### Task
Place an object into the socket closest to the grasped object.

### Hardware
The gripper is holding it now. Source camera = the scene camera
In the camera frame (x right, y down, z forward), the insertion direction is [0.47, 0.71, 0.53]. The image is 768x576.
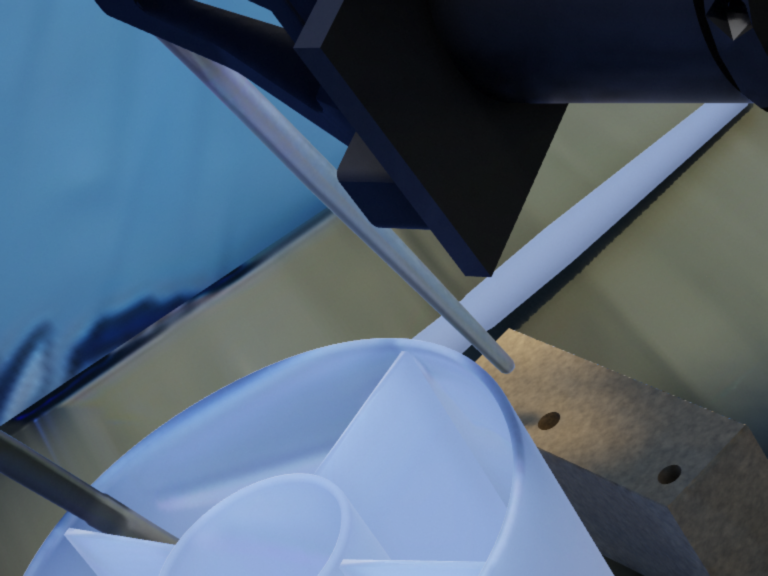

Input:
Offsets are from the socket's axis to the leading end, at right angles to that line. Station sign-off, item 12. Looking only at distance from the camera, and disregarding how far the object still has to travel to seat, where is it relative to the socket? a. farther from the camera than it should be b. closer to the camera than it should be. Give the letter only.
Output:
b

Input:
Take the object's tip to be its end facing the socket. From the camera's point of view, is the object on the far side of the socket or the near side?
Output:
The near side

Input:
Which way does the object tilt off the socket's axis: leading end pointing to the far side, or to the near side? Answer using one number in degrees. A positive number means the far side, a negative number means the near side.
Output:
1.7

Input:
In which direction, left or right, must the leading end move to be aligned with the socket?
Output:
right

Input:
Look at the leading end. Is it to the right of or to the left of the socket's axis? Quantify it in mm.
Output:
1 mm left
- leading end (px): x=510, y=369
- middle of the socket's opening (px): x=549, y=421
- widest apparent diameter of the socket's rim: 25 px
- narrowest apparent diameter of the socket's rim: 15 px
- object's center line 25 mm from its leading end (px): x=447, y=305
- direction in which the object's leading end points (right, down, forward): [0.59, 0.59, 0.54]
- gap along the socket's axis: 20 mm
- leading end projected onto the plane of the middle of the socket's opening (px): x=548, y=428
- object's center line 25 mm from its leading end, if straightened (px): x=461, y=293
